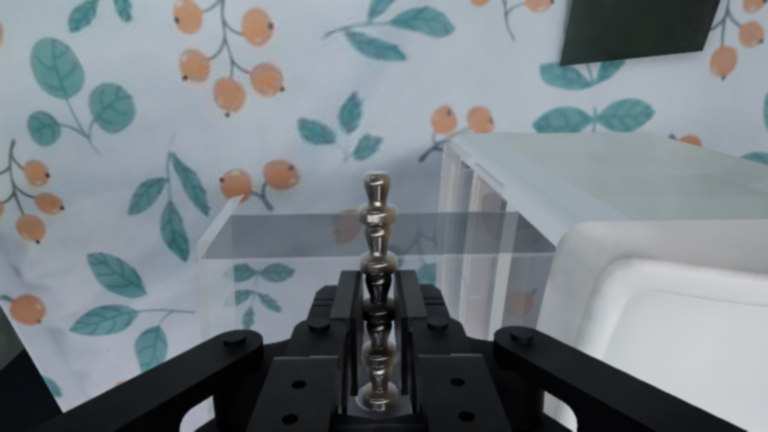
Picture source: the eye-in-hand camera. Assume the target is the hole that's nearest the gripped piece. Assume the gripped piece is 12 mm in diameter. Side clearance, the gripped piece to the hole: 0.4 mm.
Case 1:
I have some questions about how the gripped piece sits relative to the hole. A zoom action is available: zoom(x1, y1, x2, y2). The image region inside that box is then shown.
zoom(300, 272, 460, 432)
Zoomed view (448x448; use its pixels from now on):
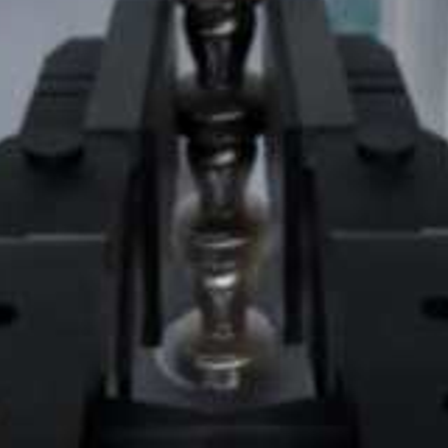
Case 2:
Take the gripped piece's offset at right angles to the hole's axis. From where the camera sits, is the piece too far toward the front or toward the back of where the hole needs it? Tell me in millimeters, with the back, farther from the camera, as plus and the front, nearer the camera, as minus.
-5 mm
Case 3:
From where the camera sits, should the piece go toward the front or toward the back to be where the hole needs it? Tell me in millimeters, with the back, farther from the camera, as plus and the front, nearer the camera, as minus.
+5 mm
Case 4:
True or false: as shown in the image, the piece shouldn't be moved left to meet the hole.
False
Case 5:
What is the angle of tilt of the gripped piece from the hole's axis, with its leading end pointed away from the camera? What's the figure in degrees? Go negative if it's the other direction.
-4.9
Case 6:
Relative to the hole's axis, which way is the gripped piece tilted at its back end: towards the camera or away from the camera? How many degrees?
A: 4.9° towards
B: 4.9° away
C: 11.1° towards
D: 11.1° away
B
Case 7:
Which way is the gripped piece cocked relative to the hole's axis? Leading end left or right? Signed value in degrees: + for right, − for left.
0.1
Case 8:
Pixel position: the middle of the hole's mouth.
(211, 349)
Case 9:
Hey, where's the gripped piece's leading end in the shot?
(224, 366)
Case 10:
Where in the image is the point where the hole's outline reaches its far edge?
(211, 316)
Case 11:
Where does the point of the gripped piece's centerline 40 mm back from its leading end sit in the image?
(220, 58)
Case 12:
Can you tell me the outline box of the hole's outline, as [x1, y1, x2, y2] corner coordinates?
[161, 316, 262, 385]
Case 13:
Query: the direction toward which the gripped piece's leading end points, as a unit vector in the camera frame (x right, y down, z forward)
[0.01, 0.97, 0.24]
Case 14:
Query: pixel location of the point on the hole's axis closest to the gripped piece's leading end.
(211, 337)
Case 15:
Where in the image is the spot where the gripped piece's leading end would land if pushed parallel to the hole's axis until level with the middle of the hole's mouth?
(224, 379)
